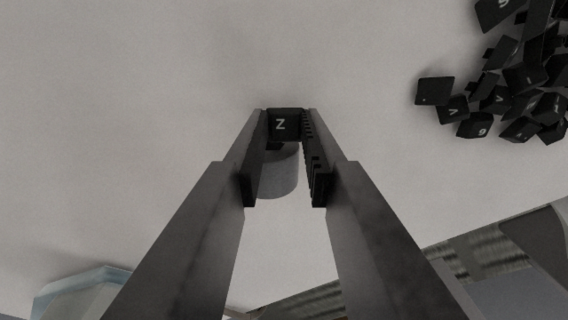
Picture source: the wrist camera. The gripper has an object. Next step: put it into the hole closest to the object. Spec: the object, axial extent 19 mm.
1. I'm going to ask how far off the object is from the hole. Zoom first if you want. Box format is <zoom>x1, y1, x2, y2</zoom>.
<zoom>230, 80, 370, 220</zoom>
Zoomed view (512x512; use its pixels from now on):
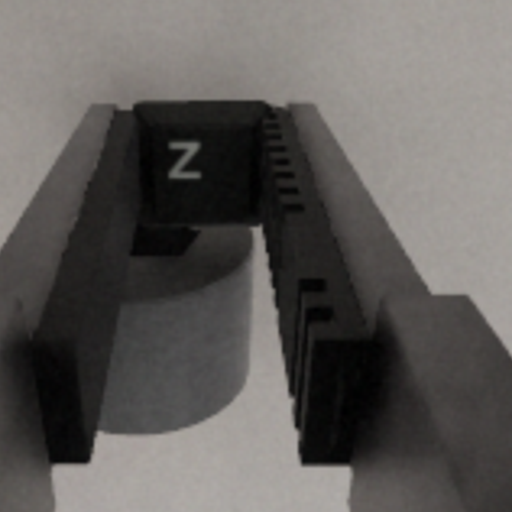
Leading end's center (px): (202, 231)
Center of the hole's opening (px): (137, 236)
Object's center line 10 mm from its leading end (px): (202, 166)
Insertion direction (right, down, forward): [0.01, 0.84, 0.54]
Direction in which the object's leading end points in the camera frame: [0.01, 0.84, 0.54]
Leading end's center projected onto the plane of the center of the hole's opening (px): (202, 249)
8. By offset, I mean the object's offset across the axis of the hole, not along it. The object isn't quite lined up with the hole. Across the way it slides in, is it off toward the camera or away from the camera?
toward
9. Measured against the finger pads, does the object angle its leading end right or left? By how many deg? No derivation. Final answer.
0°
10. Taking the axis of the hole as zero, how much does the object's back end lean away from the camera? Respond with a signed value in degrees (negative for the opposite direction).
0
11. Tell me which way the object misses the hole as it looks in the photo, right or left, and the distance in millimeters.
Right, 9.7 millimeters
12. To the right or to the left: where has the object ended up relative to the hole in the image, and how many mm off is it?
To the right, 9.7 mm
